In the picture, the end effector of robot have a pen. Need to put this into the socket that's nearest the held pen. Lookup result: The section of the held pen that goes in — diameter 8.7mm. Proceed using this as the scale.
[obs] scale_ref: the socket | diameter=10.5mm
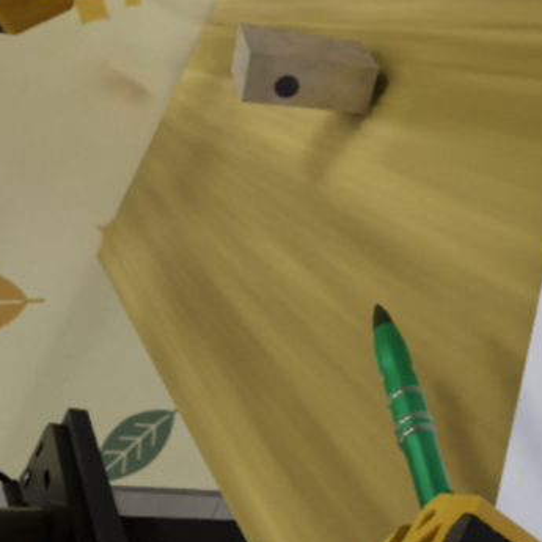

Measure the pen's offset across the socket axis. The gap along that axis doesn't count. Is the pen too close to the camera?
No.

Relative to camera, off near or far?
Far

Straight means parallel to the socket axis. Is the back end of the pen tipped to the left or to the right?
left

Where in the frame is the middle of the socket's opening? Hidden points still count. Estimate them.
(286, 86)

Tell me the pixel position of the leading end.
(377, 306)

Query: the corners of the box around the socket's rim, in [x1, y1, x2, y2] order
[274, 75, 299, 98]

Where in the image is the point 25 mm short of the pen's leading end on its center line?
(400, 381)

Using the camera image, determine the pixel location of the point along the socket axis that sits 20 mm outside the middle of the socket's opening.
(296, 110)

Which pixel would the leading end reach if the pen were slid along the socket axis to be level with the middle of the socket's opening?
(289, 97)

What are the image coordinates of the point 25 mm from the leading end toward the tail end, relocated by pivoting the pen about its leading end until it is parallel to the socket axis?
(407, 378)
